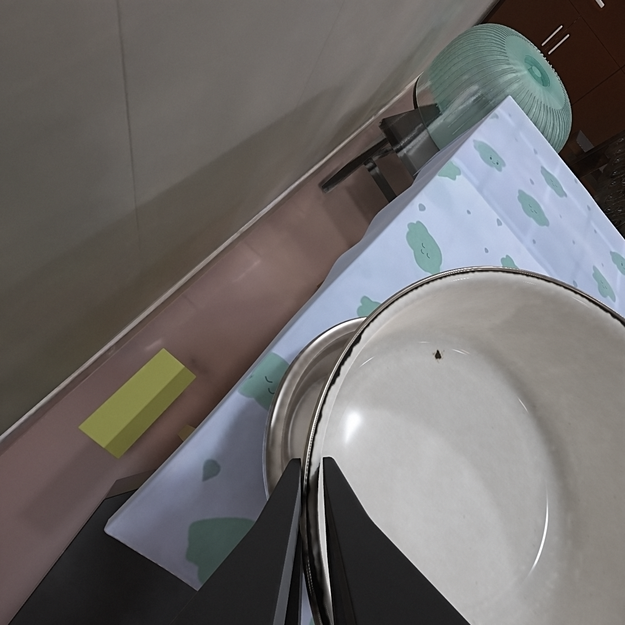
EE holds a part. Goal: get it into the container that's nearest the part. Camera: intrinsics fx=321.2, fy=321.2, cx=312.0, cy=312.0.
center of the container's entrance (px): (396, 445)
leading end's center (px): (436, 469)
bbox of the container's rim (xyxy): [279, 326, 484, 597]
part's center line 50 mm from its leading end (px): (508, 485)
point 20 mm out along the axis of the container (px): (416, 448)
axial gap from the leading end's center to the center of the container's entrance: 48.9 mm
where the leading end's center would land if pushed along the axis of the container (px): (379, 457)
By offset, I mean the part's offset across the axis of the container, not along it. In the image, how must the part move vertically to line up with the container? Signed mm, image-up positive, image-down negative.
+9.3 mm
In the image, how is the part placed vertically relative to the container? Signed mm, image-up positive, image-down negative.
-9.3 mm
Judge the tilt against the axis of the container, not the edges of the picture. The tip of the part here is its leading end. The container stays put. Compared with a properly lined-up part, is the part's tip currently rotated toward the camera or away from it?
The tip is rotated 14° away from the camera.
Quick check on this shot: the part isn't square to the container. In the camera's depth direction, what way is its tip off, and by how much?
Away from the camera, 14°
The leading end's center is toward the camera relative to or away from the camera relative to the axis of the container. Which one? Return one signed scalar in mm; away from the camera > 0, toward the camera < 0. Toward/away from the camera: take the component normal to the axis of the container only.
-12.4
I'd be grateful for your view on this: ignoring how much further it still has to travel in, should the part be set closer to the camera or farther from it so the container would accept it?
farther
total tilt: 14°
